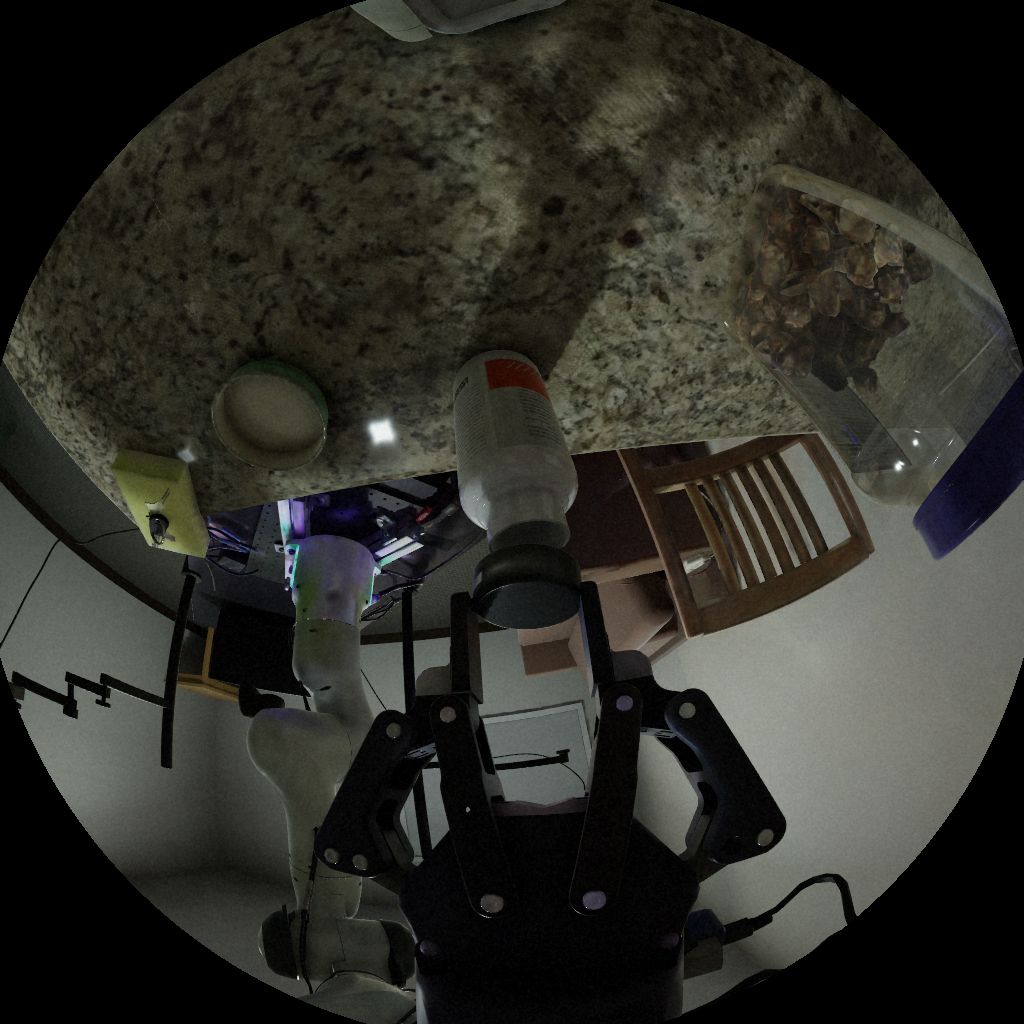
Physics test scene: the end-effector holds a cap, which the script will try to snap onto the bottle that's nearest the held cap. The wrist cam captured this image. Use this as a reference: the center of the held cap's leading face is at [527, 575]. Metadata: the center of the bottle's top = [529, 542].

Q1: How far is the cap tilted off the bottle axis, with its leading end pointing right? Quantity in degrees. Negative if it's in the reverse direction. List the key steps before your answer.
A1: Leading end at [527, 575]
10 mm back along its center line: [528, 598]
If it were straight, that would be at [532, 599]
The difference has a component of 3.2 px left
At about 2.74 px/mm, that's 3.2 / 2.74 = 1.2 mm
Its back end leans asin(1.2 / 10) = 7° that way, so its leading end points right
Answer: 7
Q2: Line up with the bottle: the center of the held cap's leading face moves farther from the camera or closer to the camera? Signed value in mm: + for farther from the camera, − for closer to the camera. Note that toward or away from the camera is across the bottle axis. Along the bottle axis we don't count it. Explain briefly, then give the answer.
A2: Leading end at [527, 575], bottle at [529, 542]
Gap along the axis ≈ 11.1 mm
Pushed straight on, it lands at [522, 550]
Its miss has a component of 6.3 px farther from the camera
Scale that way ≈ 1.27 px/mm
Offset = 6.3 / 1.27 = 5.0 mm
Answer: -5.0
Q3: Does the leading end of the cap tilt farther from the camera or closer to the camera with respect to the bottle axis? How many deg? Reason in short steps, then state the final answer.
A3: Leading end at [527, 575]
10 mm back along its center line: [528, 598]
If it were straight, that would be at [532, 599]
The difference has a component of 1.4 px closer to the camera
At about 0.99 px/mm, that's 1.4 / 0.99 = 1.4 mm
Its back end leans asin(1.4 / 10) = 8° that way, so its leading end points farther from the camera
Answer: farther, 8°
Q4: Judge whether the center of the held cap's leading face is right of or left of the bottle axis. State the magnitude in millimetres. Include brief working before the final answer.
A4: Leading end at [527, 575], bottle at [529, 542]
Gap along the axis ≈ 11.1 mm
Pushed straight on, it lands at [522, 550]
Its miss has a component of 8.6 px left
Scale that way ≈ 2.58 px/mm
Offset = 8.6 / 2.58 = 3.3 mm
Answer: left, 3.3 mm
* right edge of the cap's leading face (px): [580, 569]
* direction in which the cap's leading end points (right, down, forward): [-0.01, -0.73, 0.68]
